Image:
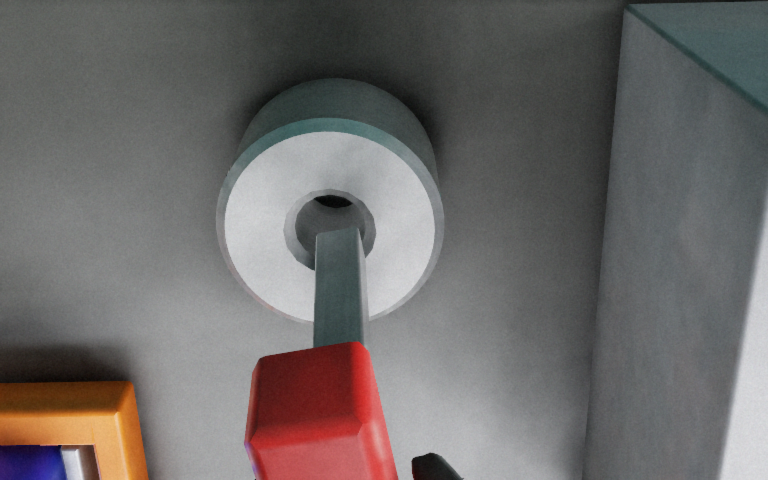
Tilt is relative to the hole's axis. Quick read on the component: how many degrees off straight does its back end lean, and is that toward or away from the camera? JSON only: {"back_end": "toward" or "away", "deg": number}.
{"back_end": "away", "deg": 5.7}
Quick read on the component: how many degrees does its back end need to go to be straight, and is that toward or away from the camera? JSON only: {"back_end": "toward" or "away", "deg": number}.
{"back_end": "toward", "deg": 5.7}
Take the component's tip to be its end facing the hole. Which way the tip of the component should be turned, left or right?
It should be turned to the right.
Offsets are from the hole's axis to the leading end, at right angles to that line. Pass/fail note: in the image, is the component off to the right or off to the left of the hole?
Off to the right
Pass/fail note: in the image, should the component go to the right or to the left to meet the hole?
To the left
